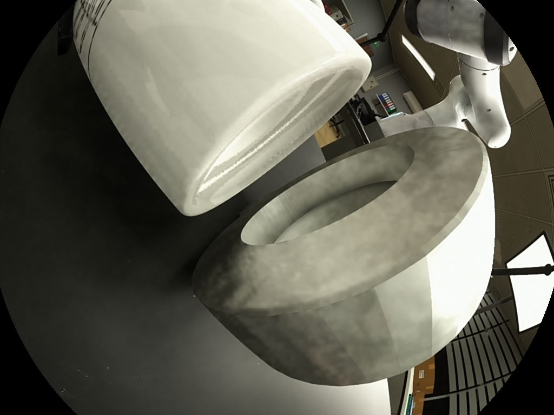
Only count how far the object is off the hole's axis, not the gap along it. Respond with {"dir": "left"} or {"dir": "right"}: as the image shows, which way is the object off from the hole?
{"dir": "left"}
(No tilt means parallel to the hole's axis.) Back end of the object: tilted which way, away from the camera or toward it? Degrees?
Away from the camera, 6.3°
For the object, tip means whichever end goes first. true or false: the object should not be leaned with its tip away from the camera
false
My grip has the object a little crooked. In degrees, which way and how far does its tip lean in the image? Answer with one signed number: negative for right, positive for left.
-9.9°
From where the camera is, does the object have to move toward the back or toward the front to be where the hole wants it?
back
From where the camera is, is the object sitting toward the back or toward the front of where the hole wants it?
front
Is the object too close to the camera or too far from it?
Too close
